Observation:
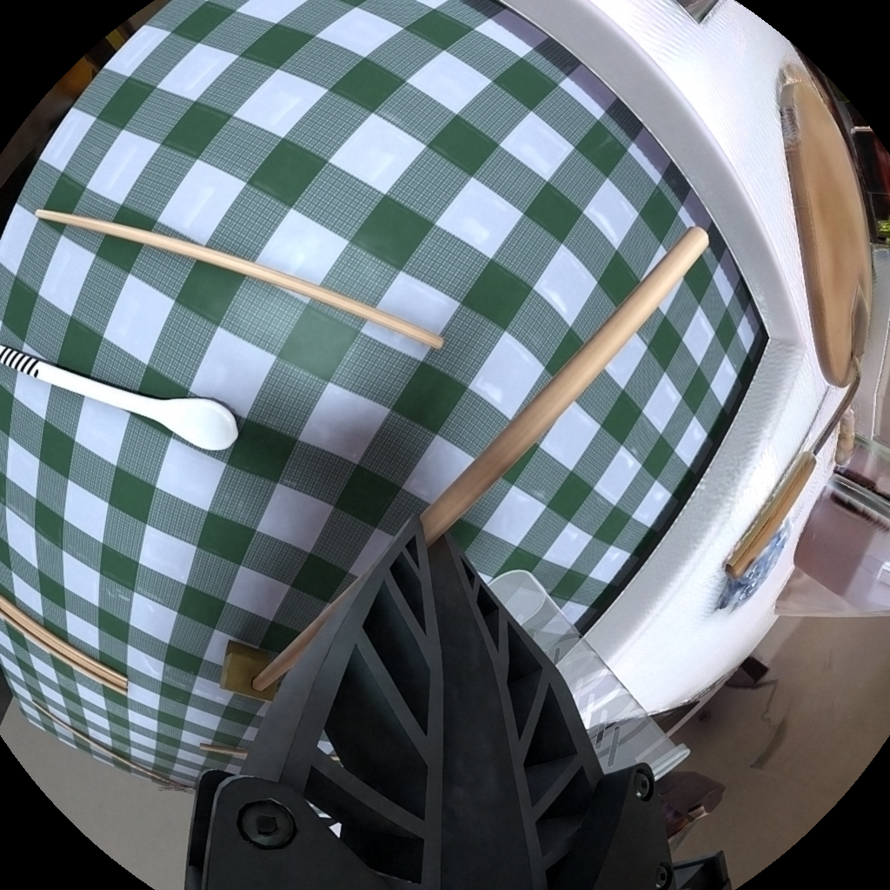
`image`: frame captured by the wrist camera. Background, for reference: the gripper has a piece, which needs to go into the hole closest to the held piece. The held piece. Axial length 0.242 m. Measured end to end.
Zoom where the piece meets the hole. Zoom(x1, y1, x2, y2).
zoom(210, 630, 310, 730)
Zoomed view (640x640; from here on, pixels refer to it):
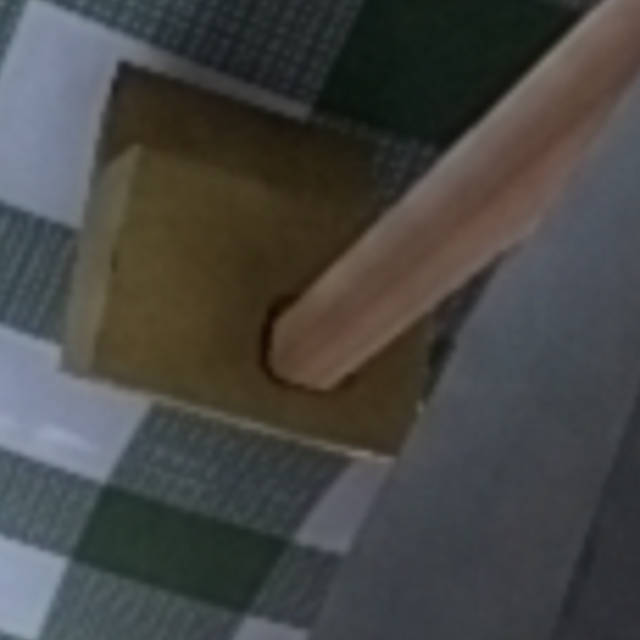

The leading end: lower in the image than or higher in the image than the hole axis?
Lower

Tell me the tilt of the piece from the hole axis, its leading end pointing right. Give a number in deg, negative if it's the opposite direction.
-1

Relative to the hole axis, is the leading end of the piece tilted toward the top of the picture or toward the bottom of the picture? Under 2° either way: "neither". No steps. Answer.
Down

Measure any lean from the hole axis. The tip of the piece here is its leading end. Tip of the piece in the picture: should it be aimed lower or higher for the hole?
higher
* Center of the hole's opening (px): (311, 345)
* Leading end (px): (302, 355)
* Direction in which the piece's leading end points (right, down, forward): [-0.59, 0.68, 0.43]

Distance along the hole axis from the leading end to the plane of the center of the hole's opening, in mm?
Hard to tell from nearly end-on: about 0 to 6 mm. A side view would help.
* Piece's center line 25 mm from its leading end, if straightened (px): (356, 354)
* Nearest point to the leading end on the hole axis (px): (317, 345)
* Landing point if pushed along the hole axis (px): (295, 355)
